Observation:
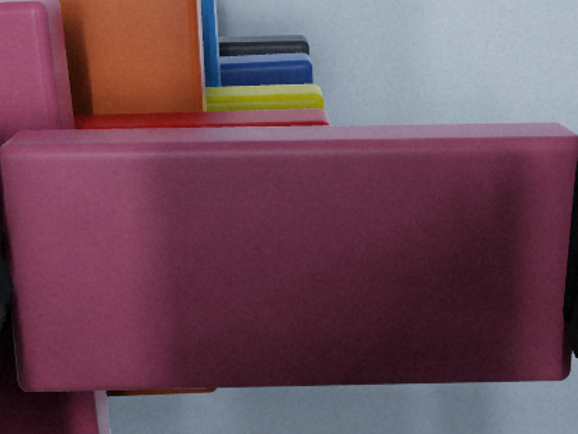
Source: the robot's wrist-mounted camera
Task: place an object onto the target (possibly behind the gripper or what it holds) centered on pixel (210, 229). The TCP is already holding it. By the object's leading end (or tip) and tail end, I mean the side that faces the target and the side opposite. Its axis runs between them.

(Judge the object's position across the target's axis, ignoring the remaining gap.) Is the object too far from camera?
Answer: No
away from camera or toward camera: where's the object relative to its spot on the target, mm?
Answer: toward camera, 2.9 mm
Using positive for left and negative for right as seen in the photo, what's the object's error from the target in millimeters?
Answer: -7.1 mm
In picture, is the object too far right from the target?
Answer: Yes
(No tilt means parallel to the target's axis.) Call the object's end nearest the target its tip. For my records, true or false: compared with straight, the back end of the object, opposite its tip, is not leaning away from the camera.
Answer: True
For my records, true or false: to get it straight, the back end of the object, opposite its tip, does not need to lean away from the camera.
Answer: False
